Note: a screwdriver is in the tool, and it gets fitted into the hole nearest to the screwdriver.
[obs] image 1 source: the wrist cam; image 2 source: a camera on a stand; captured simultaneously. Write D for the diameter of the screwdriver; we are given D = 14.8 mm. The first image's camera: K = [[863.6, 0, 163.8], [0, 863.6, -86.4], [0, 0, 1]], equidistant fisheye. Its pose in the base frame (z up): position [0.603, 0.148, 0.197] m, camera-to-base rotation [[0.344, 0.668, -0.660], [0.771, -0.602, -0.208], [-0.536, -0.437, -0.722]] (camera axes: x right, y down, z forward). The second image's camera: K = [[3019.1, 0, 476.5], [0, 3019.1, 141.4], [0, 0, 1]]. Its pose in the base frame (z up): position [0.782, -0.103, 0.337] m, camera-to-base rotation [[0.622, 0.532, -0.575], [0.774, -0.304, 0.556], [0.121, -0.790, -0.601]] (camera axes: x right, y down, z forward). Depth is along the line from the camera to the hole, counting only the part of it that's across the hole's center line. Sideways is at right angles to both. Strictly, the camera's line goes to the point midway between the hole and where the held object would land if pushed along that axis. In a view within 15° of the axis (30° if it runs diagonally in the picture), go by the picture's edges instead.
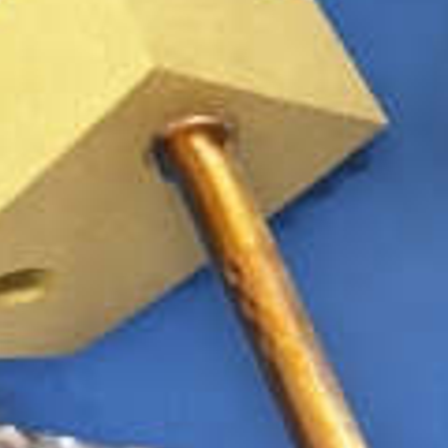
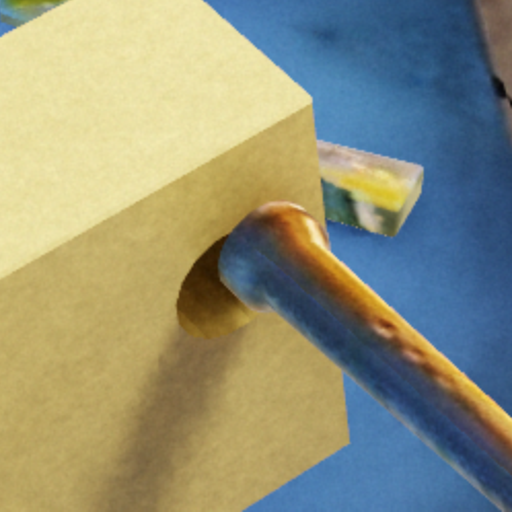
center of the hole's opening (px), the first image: (192, 144)
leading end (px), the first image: (188, 130)
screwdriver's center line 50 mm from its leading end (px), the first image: (306, 397)
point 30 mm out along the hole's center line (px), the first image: (259, 291)
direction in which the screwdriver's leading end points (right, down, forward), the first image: [-0.33, -0.65, 0.68]
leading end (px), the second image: (257, 241)
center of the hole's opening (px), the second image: (233, 281)
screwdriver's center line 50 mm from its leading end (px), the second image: (488, 448)
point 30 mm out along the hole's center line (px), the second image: (365, 409)
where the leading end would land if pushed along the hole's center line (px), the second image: (254, 238)
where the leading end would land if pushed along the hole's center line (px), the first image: (186, 127)
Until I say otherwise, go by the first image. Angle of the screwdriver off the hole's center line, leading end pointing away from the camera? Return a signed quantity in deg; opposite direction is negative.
2
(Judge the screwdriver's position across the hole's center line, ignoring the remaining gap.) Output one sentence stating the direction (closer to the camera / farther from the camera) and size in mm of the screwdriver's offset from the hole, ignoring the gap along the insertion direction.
The screwdriver is 7.0 mm closer to the camera.
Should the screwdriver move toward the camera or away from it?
away
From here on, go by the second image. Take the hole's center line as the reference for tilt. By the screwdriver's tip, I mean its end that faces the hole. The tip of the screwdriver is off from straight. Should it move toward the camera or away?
toward
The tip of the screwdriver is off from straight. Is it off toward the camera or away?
away
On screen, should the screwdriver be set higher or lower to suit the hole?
lower
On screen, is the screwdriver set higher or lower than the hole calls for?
higher
